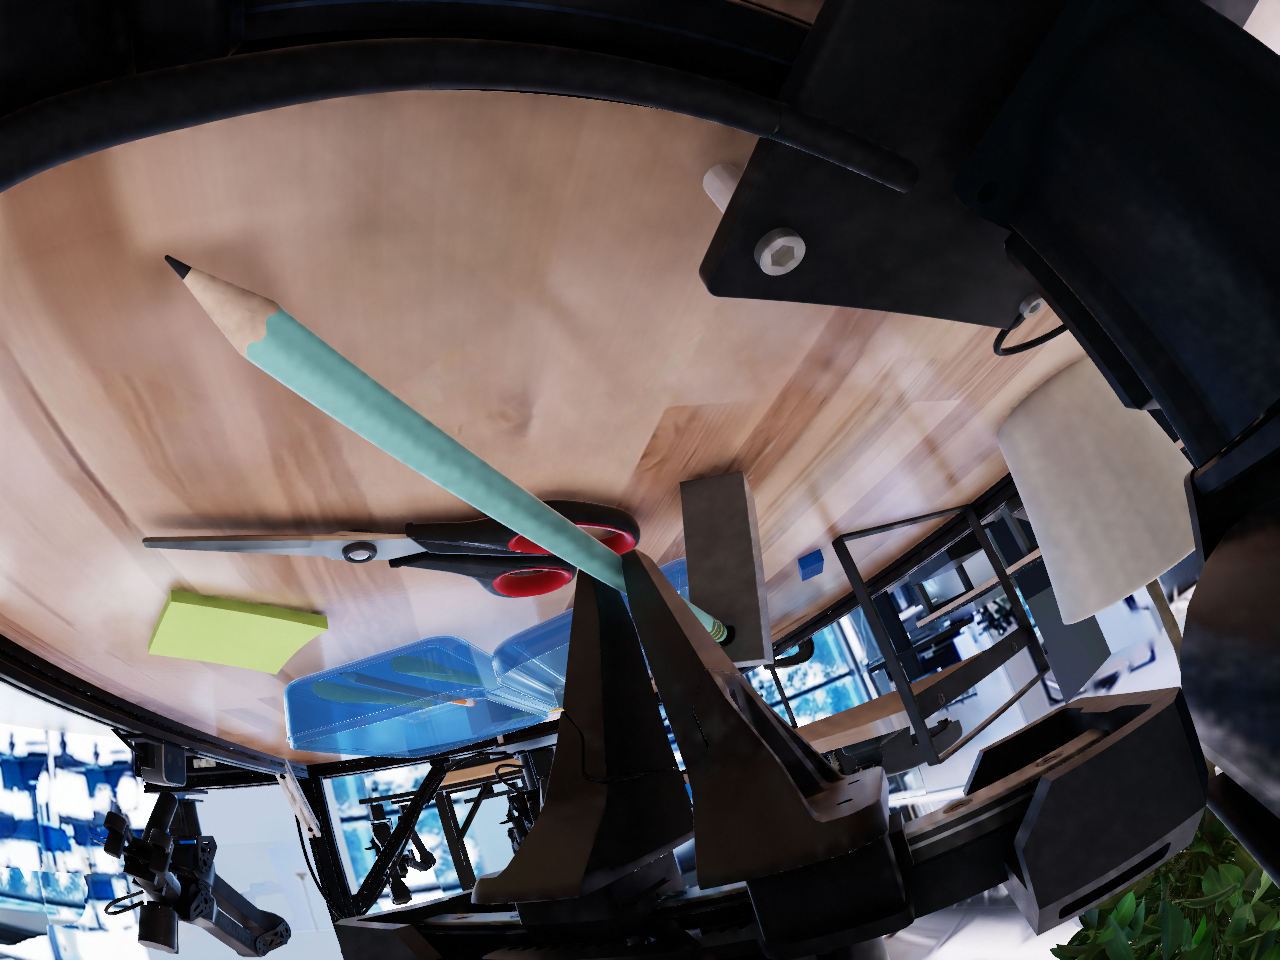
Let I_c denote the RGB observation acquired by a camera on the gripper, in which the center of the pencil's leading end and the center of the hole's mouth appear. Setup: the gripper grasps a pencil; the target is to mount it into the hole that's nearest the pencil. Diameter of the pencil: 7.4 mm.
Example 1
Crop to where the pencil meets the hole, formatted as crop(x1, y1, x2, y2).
crop(670, 600, 770, 700)
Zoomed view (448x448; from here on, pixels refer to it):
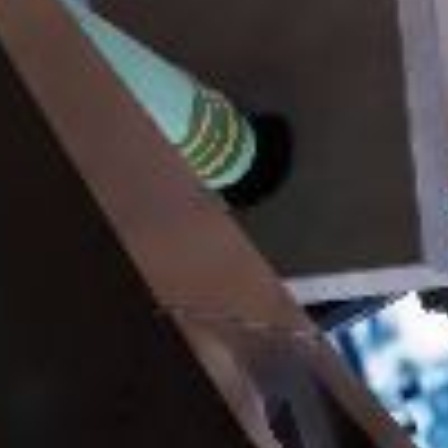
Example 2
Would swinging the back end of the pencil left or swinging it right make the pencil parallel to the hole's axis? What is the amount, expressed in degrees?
5 degrees right
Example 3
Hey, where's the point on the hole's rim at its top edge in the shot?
(231, 89)
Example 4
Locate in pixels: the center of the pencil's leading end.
(220, 149)
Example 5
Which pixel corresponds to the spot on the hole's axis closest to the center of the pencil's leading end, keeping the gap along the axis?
(229, 146)
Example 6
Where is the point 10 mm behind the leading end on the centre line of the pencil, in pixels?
(184, 128)
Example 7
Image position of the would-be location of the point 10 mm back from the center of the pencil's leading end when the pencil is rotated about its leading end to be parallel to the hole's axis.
(196, 137)
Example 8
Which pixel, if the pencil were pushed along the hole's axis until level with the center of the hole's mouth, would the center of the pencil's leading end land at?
(224, 151)
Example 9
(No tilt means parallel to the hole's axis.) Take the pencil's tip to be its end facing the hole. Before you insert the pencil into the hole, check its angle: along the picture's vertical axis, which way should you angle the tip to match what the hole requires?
Up
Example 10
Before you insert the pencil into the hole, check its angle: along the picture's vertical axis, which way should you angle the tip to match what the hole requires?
Up
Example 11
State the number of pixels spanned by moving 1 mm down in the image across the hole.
12.1
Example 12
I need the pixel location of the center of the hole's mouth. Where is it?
(233, 148)
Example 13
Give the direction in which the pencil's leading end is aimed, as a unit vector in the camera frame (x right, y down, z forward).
[0.41, 0.41, 0.81]
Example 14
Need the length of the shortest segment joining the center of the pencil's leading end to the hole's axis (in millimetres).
0.7
